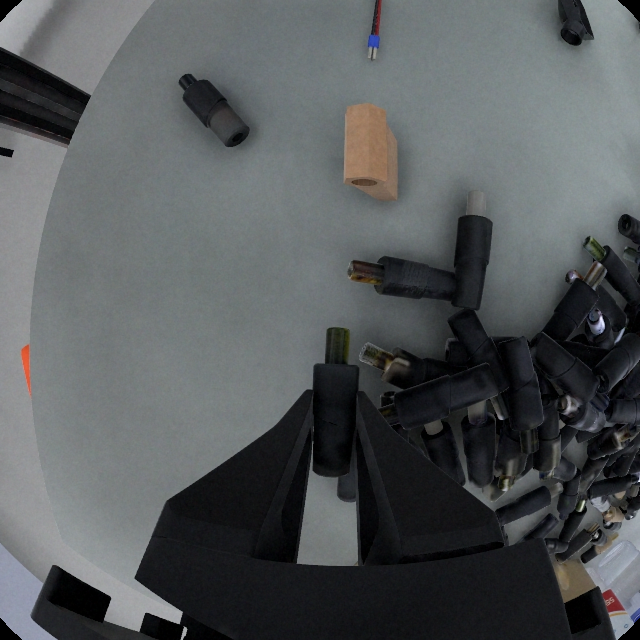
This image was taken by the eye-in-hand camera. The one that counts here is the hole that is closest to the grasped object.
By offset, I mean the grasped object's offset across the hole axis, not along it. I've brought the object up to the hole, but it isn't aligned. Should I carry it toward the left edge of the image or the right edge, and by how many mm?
The right edge, 7.8 mm
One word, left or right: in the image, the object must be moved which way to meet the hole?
right
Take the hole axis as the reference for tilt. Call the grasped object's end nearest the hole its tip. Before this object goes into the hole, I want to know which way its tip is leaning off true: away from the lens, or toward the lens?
Away from the lens
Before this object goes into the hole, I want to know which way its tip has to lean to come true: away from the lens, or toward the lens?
Toward the lens
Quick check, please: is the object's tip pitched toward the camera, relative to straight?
No
